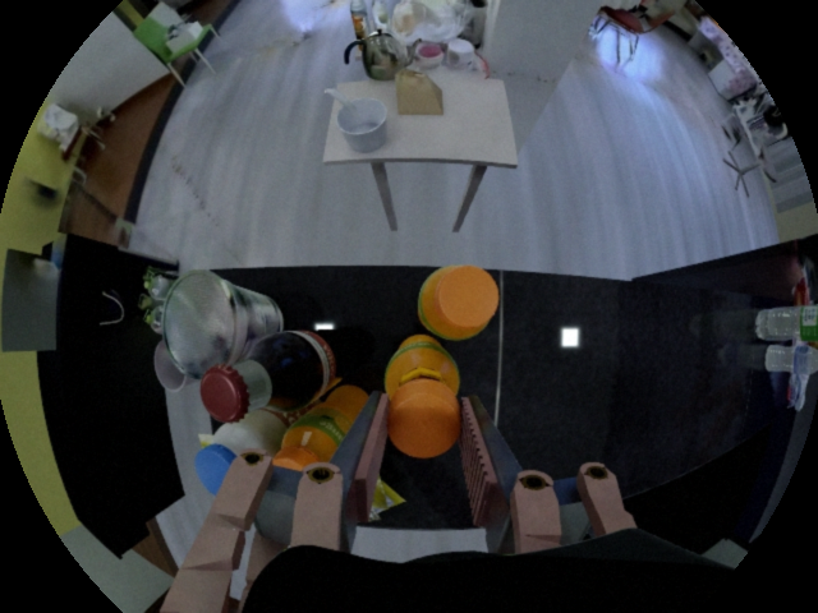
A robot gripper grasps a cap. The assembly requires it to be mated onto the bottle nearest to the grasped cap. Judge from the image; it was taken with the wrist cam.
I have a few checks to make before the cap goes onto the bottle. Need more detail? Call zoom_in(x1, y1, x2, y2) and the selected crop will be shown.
zoom_in(360, 320, 490, 450)
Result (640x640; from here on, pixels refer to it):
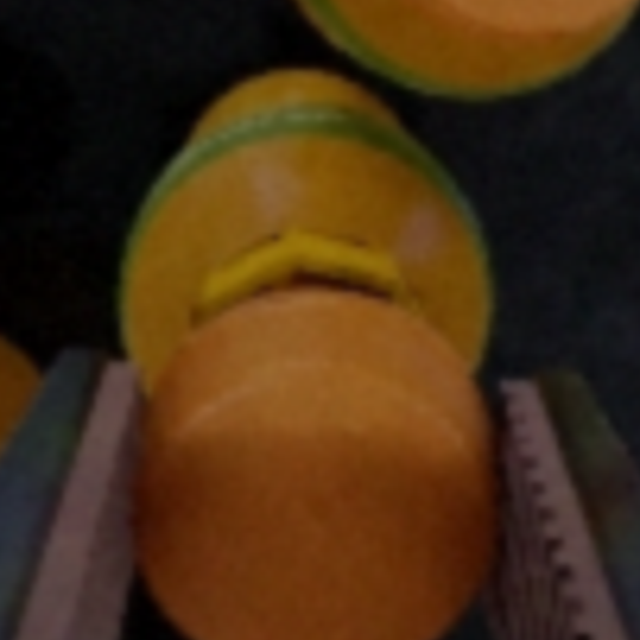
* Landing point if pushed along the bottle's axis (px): (312, 425)
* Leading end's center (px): (314, 453)
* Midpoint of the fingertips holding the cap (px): (314, 474)
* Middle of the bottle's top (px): (310, 385)
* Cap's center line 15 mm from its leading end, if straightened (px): (317, 508)
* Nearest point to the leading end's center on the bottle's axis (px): (312, 411)
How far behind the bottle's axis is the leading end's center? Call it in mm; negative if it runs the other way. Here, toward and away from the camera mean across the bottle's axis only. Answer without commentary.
4.1
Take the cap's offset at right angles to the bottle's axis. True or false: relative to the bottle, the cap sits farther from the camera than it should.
True
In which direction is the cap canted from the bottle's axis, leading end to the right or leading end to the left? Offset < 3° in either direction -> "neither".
neither
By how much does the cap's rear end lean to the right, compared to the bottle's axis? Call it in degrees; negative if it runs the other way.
-1
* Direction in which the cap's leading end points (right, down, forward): [0.04, -0.04, 1.00]
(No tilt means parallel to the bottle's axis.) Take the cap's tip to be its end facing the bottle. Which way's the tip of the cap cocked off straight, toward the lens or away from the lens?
Toward
